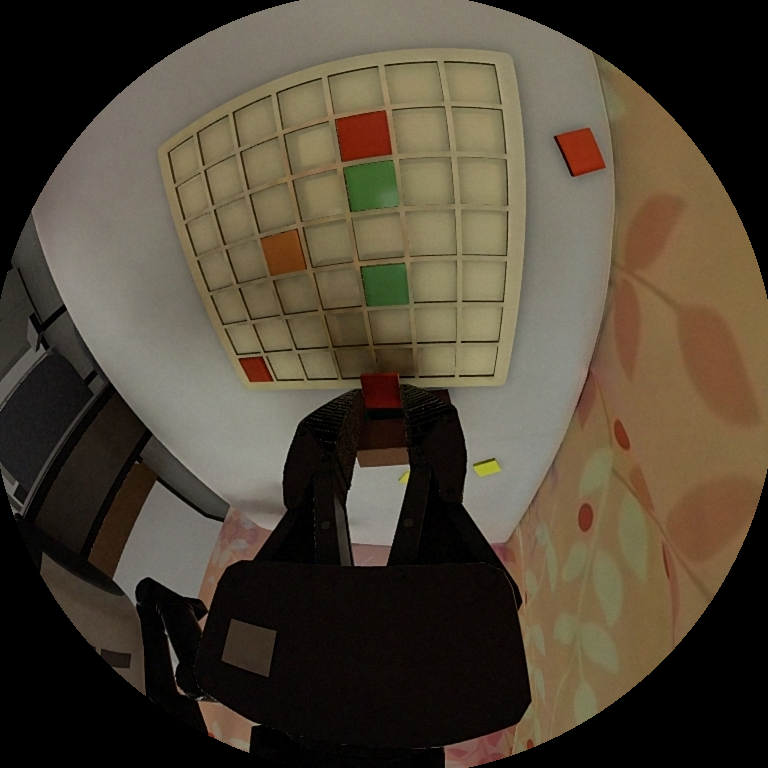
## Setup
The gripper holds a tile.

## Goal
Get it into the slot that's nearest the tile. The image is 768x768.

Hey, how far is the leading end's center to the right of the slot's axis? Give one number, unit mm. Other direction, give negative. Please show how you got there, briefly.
Leading end at (384, 406), slot at (389, 414)
Gap along the axis ≈ 7.8 mm
Pushed straight in, it lands at (385, 413)
Its miss has a component of 3.5 px to the left
Scale that way ≈ 1.4 px/mm
Offset = 3.5 / 1.4 = 2.5 mm
Final answer: -2.5
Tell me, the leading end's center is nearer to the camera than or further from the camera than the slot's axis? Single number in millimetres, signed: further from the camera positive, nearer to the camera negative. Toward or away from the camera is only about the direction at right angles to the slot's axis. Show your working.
Leading end at (384, 406), slot at (389, 414)
Gap along the axis ≈ 7.8 mm
Pushed straight in, it lands at (385, 413)
Its miss has a component of 0.8 px further from the camera
Scale that way ≈ 1.02 px/mm
Offset = 0.8 / 1.02 = 0.8 mm
Final answer: +0.8
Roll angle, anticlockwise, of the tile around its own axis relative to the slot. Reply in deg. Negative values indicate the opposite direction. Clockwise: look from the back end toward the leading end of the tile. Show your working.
Across its leading end, its midline runs from (366, 406) to (402, 406)
Matched to the slot, that would run from (366, 407) to (402, 404)
So it's rolled about 10° clockwise
Final answer: -10
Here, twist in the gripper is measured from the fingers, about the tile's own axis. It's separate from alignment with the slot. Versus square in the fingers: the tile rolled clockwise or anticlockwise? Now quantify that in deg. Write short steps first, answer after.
Across its leading end, its midline runs from (366, 406) to (402, 406)
Square in the fingers, that would run from (366, 407) to (402, 404)
So it's rolled about 10° clockwise
Final answer: clockwise, 10 degrees
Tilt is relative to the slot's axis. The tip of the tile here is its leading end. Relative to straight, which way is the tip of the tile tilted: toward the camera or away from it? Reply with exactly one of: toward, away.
toward
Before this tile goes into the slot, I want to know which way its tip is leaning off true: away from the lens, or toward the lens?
Toward the lens
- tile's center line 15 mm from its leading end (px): (381, 387)
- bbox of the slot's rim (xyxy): [367, 407, 411, 420]
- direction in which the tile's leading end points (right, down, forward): [0.14, 0.85, 0.51]
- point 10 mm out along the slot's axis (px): (387, 404)
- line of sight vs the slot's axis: 43 degrees
